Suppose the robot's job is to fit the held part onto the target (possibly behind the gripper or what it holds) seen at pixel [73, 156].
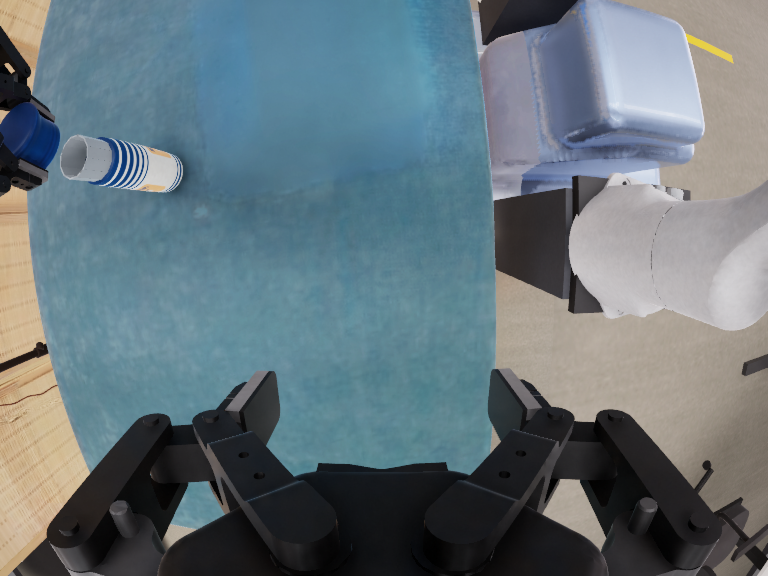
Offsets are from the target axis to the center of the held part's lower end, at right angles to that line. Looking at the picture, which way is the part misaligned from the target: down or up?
Up
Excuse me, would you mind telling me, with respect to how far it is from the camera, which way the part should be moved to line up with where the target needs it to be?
Nearer the camera
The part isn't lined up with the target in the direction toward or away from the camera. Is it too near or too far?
Too far
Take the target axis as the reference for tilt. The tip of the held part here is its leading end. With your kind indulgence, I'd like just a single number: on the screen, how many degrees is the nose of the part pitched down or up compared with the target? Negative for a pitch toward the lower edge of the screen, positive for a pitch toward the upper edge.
-15.5°
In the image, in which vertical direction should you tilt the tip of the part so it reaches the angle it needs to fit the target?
Up
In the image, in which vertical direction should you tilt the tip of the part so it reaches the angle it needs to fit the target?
Up
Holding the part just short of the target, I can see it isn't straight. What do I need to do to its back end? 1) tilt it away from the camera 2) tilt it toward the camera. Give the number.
1
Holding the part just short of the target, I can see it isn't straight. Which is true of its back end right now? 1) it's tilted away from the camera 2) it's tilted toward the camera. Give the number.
2
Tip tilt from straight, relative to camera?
5.5° away from the camera.
